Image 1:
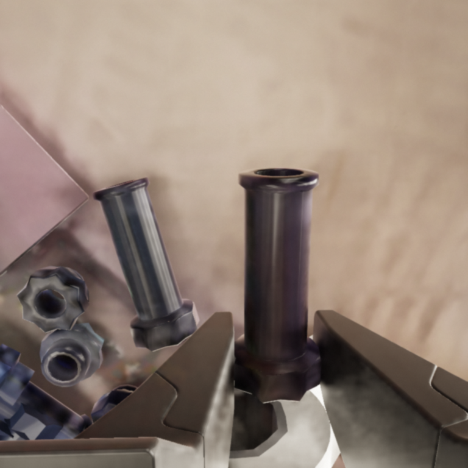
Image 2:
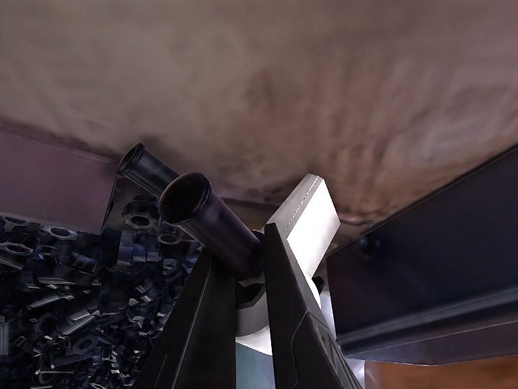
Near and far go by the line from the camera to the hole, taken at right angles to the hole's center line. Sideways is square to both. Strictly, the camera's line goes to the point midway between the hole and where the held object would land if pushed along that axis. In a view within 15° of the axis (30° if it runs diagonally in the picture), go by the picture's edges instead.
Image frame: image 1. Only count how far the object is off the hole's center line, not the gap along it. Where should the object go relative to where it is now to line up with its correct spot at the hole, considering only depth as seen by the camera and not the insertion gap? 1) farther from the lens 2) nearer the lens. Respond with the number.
2

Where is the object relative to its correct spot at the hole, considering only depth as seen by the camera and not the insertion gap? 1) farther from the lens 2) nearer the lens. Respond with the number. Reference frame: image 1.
1

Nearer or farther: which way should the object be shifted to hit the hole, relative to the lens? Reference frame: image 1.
Nearer

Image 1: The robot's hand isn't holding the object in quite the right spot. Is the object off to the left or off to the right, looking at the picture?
It's off to the right.

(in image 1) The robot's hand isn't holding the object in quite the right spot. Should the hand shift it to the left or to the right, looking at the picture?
It should shift it to the left.

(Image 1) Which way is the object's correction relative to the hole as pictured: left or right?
Left
